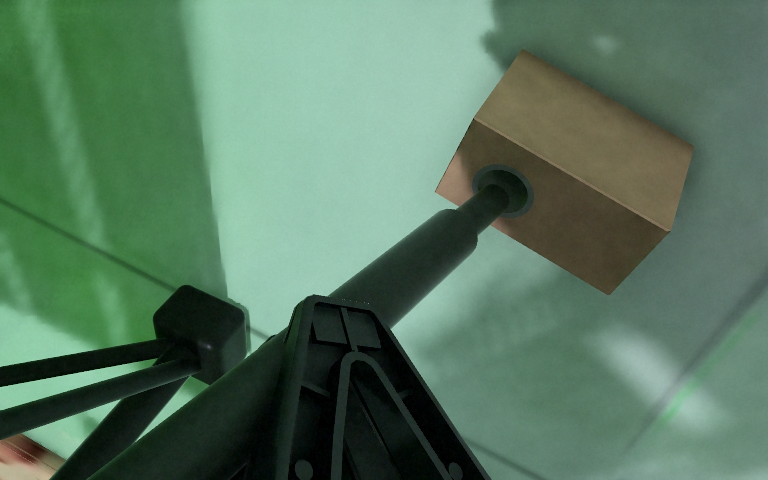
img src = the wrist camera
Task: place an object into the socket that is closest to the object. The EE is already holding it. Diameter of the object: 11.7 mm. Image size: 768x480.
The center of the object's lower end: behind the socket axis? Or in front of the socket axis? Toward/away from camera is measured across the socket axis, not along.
Behind
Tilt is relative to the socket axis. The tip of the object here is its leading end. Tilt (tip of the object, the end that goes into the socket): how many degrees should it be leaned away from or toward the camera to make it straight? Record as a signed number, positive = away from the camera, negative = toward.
-11°
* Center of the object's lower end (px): [495, 198]
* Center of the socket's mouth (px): [502, 191]
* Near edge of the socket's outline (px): [513, 173]
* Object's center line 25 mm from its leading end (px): [449, 237]
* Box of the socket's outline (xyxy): [477, 169, 527, 212]
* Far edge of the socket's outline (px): [492, 208]
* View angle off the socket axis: 40 degrees
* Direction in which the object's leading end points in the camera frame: [0.52, -0.38, 0.77]
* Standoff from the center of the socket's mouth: 1.2 mm
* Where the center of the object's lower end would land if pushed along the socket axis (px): [497, 195]
